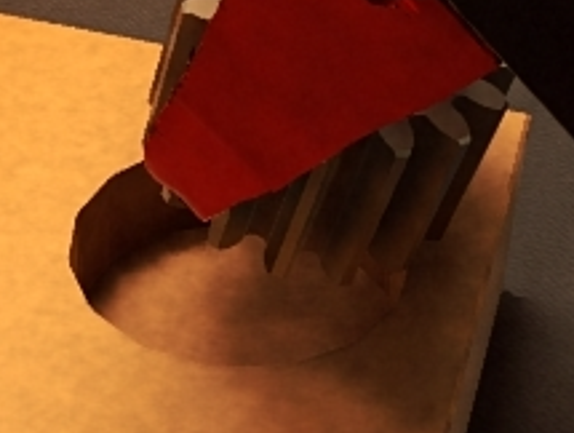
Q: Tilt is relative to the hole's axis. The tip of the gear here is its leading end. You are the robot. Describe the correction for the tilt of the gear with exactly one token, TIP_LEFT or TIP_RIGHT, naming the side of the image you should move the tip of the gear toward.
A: TIP_RIGHT
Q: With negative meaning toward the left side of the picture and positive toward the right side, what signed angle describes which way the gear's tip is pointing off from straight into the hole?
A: -12°
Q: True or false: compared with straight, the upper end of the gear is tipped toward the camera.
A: True
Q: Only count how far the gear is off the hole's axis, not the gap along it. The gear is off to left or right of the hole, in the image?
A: Right
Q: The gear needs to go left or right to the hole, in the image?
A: Left
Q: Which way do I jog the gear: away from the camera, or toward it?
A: toward
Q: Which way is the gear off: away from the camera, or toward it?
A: away
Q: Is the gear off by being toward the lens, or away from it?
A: Away from the lens, 9.0 mm.
